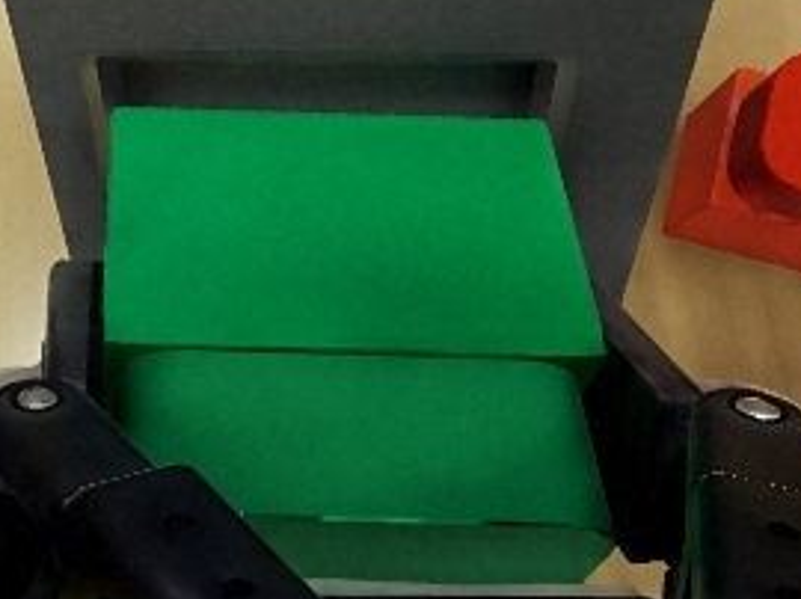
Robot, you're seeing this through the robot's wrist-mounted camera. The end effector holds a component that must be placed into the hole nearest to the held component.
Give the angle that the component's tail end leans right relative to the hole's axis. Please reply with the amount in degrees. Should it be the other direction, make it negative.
6

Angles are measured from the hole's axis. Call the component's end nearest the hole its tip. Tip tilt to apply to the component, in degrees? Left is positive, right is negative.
-6°

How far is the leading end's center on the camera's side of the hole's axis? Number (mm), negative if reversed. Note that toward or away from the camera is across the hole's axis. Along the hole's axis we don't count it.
0

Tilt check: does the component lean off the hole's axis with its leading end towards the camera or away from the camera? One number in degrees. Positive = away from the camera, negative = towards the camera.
-5

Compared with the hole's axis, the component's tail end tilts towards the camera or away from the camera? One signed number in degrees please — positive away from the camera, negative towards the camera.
5

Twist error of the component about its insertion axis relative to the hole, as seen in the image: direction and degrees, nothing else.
clockwise 8°

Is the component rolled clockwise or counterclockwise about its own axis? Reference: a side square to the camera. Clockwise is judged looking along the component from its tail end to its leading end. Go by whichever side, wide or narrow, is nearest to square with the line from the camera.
Clockwise

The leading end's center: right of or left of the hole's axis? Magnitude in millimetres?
0 mm

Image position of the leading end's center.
x=314, y=176

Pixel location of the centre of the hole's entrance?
x=318, y=141

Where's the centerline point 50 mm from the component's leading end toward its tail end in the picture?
x=346, y=496

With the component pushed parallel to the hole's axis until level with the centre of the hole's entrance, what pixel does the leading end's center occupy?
x=315, y=142
